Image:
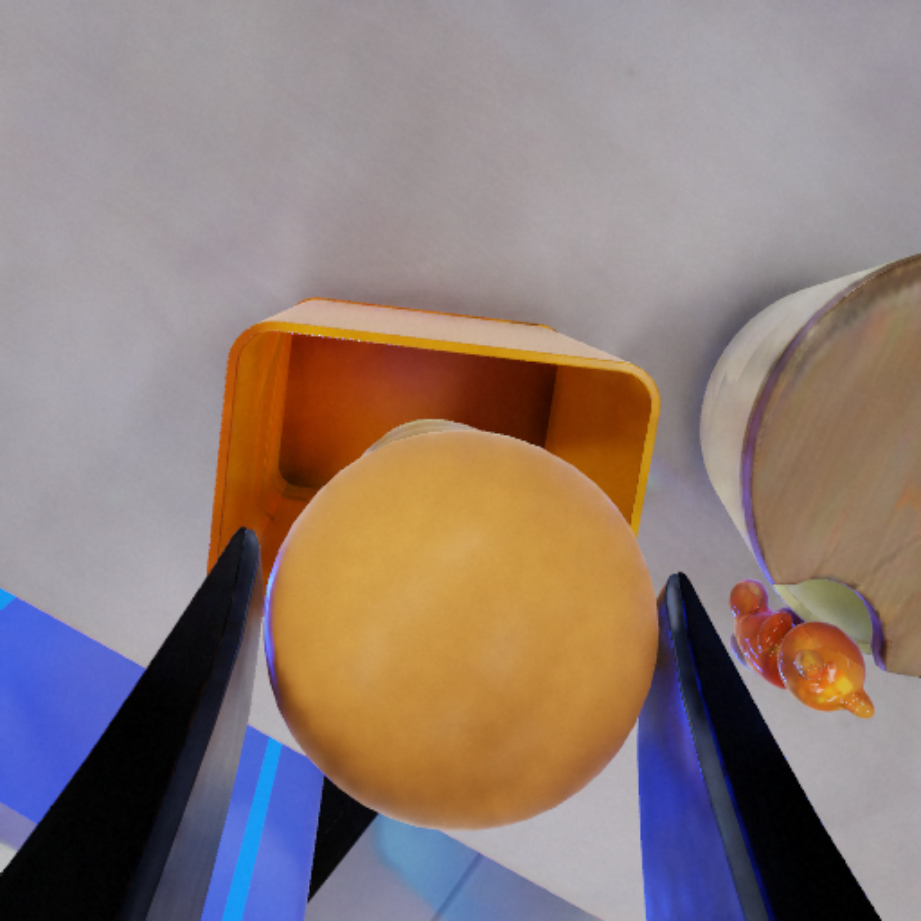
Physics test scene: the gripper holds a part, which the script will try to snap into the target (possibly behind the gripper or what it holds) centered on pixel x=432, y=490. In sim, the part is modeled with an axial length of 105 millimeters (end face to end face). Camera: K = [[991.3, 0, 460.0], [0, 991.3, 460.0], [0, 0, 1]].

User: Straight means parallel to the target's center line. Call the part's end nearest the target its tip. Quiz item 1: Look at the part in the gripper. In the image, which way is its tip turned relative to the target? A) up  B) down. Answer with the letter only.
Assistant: B
